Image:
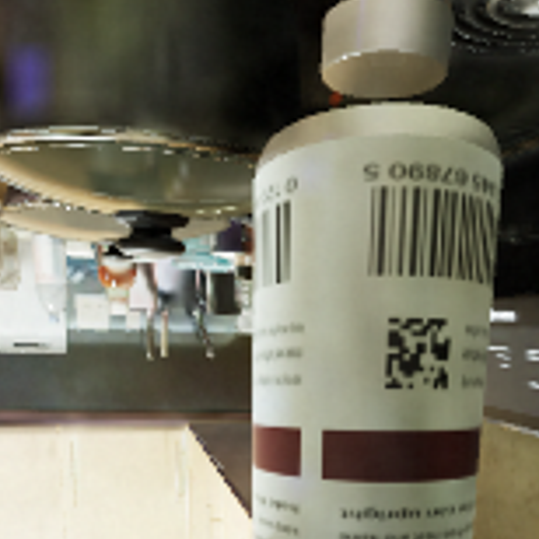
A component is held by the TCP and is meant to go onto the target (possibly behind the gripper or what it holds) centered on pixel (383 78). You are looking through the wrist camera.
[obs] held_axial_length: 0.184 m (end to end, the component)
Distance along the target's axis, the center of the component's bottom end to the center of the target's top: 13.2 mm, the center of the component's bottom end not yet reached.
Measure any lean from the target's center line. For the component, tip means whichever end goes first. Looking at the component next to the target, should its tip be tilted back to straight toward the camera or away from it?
Its tip should be tilted back toward the camera.

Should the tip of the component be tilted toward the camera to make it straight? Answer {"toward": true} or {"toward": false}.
{"toward": true}

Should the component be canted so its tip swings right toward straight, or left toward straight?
Right

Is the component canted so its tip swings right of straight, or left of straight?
Left
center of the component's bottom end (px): (375, 153)
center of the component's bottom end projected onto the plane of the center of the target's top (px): (381, 83)
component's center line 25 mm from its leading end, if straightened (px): (365, 275)
